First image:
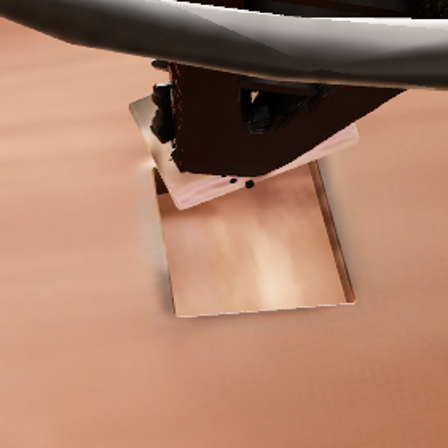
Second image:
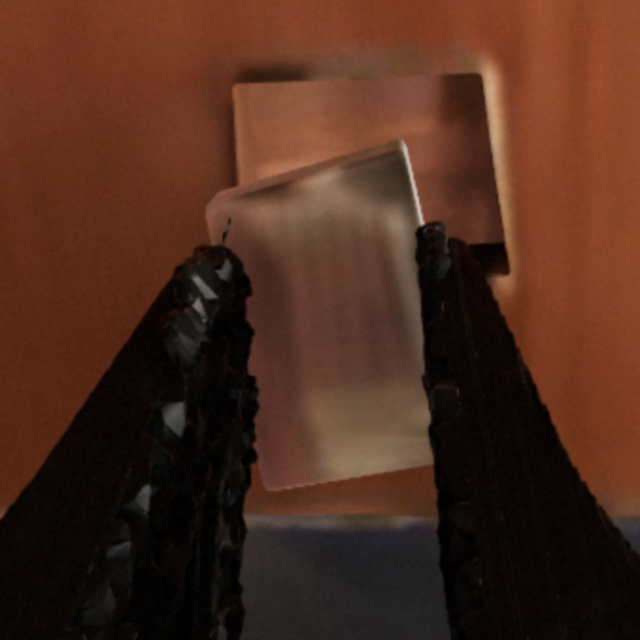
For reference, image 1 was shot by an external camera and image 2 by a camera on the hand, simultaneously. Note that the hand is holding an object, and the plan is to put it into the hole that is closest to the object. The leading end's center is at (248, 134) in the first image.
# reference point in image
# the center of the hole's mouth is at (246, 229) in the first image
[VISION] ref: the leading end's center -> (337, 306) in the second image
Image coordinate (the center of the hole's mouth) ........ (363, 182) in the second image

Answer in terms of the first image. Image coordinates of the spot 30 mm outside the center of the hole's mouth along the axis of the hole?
(243, 128)

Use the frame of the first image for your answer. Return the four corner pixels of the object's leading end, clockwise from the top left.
(136, 125), (319, 49), (364, 143), (173, 222)

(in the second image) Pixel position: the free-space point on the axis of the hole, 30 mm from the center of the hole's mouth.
(337, 308)

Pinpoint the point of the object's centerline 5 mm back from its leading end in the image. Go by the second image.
(333, 324)

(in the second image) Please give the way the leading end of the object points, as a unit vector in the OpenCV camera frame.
[0.04, -0.13, 0.99]

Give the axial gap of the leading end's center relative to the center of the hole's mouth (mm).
28.5 mm

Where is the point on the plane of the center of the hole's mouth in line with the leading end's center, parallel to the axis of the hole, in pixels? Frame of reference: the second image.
(361, 187)

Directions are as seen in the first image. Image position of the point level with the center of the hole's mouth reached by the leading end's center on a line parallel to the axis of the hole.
(250, 230)

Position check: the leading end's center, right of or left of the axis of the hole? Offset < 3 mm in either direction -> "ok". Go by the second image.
ok

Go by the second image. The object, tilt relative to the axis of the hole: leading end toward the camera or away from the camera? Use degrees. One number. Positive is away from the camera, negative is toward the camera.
12

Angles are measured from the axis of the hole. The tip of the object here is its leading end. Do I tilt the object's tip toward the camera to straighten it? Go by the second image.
Yes.

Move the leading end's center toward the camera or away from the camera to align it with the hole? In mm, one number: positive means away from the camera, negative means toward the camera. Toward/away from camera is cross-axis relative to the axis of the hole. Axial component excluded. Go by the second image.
-0.7

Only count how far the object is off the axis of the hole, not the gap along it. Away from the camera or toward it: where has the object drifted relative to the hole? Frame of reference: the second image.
Away from it
